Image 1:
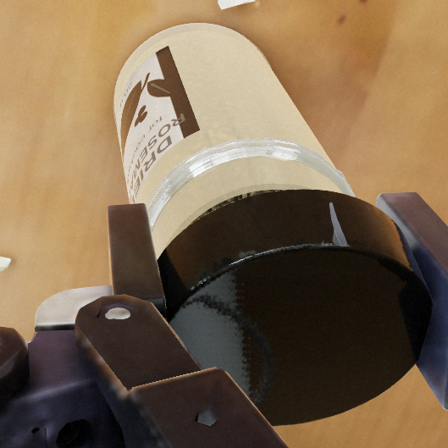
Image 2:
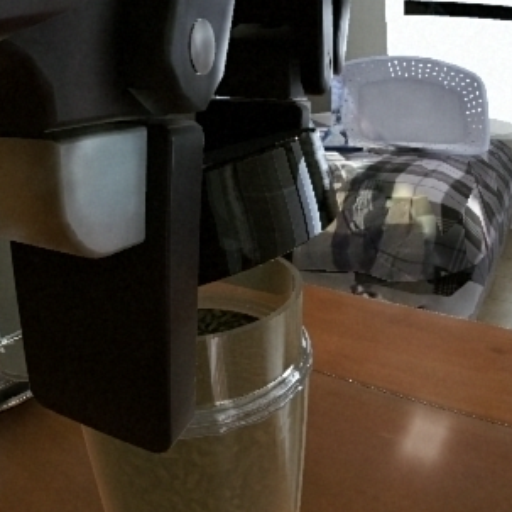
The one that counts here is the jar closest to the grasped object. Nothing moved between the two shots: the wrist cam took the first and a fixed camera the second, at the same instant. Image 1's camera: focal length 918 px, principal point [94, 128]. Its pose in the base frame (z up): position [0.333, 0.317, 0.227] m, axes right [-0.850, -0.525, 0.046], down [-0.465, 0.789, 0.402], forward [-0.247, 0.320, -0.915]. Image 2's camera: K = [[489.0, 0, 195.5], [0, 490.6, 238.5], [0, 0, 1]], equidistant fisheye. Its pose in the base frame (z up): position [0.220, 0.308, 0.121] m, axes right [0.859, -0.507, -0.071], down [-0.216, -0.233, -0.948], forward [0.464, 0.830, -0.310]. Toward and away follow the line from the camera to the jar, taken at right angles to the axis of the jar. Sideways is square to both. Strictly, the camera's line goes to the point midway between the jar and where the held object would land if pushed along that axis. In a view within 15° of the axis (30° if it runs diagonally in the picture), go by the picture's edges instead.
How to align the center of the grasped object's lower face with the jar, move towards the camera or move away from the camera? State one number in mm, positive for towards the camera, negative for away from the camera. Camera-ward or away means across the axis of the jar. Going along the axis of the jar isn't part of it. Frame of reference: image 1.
-3.3

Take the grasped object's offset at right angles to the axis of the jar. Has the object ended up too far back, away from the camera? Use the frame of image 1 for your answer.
No

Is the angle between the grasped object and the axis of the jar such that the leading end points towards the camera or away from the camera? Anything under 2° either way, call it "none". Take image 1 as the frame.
Towards

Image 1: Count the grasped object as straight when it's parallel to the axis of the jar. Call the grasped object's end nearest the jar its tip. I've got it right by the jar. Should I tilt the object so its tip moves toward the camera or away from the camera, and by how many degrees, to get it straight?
Tip away from the camera, 14°

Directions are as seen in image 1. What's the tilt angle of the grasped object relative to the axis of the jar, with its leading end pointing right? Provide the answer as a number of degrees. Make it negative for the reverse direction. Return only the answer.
+5

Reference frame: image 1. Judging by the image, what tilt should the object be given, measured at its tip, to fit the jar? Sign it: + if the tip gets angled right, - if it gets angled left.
-5°
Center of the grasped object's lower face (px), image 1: [277, 286]
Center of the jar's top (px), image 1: [265, 282]
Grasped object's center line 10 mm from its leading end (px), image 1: [291, 333]
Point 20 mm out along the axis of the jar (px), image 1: [292, 352]
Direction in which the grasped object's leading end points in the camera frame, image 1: [-0.06, -0.62, 0.79]
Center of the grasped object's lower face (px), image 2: [198, 244]
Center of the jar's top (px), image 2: [182, 282]
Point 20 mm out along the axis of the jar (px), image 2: [172, 161]
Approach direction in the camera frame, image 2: [0.07, 0.95, 0.31]
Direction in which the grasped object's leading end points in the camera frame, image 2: [0.29, 0.94, 0.20]
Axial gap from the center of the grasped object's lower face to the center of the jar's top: 7.1 mm
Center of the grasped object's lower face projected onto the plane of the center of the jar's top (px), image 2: [201, 286]
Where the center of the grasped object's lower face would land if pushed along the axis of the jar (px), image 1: [268, 264]
